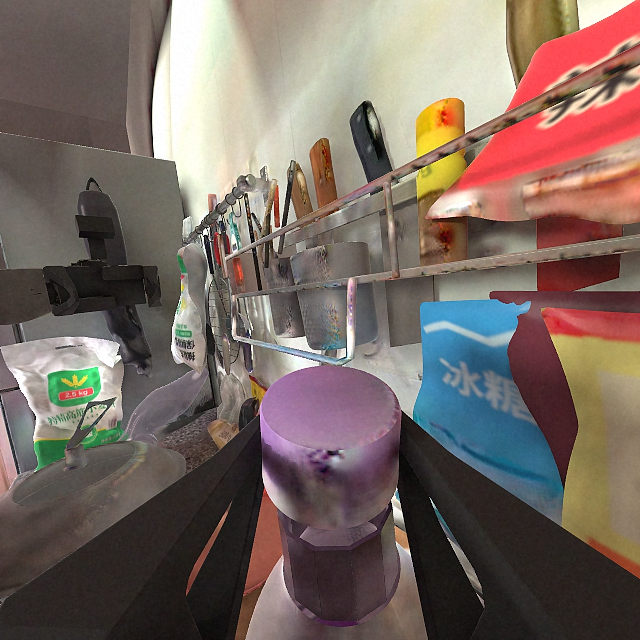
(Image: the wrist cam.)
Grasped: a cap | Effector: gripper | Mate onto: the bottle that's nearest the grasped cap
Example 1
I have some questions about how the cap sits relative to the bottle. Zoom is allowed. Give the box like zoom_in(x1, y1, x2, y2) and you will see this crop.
zoom_in(180, 330, 490, 640)
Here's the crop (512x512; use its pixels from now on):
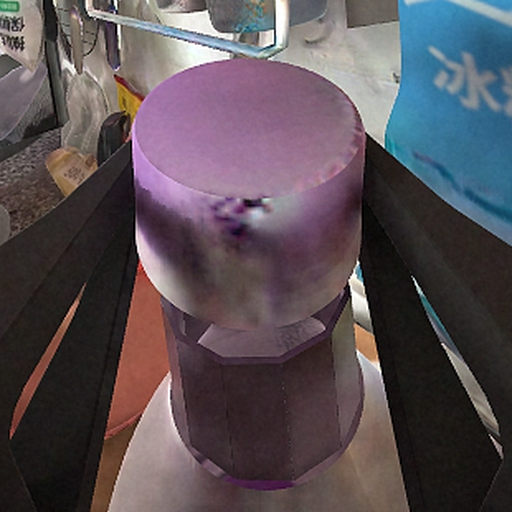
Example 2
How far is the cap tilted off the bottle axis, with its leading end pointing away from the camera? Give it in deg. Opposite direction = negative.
13
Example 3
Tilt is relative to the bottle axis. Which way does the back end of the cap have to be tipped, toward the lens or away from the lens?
Away from the lens
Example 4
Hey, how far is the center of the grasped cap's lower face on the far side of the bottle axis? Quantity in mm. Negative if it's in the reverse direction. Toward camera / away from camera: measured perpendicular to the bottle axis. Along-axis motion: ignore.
0.0
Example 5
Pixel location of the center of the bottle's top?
(254, 276)
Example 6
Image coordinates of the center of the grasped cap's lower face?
(247, 216)
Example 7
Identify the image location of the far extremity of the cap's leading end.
(240, 143)
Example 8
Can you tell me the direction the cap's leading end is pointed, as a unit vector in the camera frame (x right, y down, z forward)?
[0.01, 0.94, 0.33]
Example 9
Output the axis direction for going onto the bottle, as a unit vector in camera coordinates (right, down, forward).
[0.11, 0.99, 0.12]
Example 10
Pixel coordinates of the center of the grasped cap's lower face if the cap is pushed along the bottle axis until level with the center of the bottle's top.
(254, 276)
